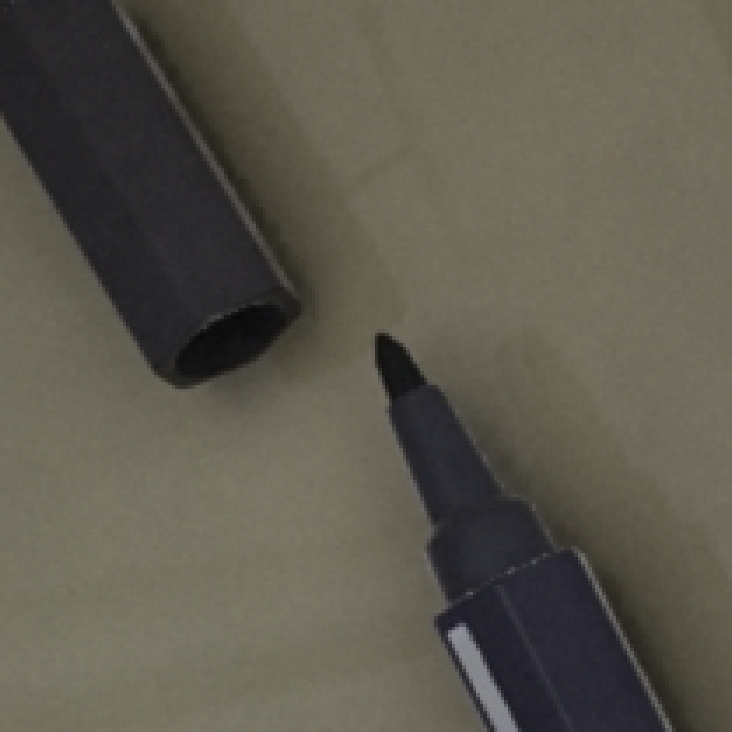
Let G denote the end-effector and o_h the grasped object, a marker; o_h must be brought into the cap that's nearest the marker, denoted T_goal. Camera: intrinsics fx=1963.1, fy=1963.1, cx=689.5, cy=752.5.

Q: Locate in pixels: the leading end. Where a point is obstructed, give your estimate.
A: [378, 331]

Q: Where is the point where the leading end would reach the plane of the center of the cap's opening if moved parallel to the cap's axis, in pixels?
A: [316, 229]

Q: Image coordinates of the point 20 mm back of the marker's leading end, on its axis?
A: [524, 620]

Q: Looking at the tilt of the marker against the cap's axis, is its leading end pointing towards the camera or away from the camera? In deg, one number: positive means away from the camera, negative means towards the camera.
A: -5

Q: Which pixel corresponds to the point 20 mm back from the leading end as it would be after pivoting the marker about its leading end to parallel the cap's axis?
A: [544, 604]

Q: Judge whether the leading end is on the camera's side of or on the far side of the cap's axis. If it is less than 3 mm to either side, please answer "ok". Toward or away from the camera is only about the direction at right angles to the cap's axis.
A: Camera's side

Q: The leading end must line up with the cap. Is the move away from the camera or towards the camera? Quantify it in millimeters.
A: Away, 9 mm

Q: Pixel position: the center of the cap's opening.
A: [230, 340]

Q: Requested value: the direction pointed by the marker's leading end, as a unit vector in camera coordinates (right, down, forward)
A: [-0.45, -0.89, 0.01]

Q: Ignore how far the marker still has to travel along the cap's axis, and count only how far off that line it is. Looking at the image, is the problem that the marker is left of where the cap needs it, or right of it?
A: It's right of it.

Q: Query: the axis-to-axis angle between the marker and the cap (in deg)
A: 6 deg
